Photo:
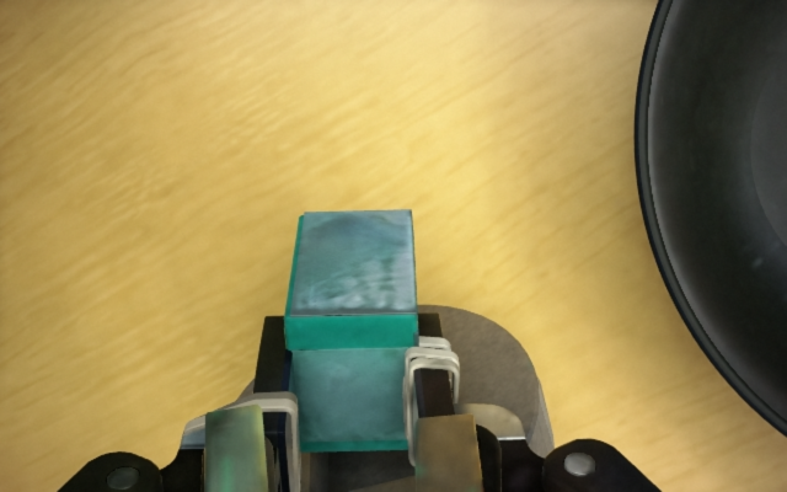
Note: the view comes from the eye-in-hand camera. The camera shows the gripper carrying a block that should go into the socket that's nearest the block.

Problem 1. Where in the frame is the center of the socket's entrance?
(370, 415)
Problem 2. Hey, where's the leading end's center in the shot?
(361, 392)
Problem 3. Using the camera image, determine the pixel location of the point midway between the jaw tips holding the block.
(355, 350)
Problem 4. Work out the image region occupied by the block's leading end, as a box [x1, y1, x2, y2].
[298, 337, 420, 455]
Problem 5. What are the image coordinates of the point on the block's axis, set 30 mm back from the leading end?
(354, 286)
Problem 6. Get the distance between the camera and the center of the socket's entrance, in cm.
22.7 cm
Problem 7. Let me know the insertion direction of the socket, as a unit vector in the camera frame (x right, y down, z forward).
[0.28, 0.78, 0.55]
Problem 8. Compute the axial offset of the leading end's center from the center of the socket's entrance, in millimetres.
7.7 mm
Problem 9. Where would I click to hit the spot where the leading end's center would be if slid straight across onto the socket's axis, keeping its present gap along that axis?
(360, 392)
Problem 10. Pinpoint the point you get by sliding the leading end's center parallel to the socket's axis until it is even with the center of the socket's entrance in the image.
(371, 414)
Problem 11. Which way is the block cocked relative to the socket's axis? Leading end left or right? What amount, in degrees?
left, 15°
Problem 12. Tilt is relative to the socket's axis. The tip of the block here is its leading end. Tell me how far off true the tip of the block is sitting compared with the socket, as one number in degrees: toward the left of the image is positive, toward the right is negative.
15°
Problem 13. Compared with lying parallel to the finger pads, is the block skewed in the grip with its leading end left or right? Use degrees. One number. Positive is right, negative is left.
1
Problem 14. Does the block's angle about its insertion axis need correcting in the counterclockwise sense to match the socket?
Yes.
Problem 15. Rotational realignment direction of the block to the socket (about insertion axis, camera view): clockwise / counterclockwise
counterclockwise
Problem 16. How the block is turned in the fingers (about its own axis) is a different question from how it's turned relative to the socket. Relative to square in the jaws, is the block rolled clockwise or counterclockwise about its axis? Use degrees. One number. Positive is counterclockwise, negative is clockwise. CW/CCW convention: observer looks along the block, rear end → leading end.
-1
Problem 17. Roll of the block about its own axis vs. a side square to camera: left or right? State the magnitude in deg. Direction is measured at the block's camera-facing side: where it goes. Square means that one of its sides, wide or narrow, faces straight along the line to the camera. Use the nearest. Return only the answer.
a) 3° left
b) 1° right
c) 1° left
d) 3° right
a
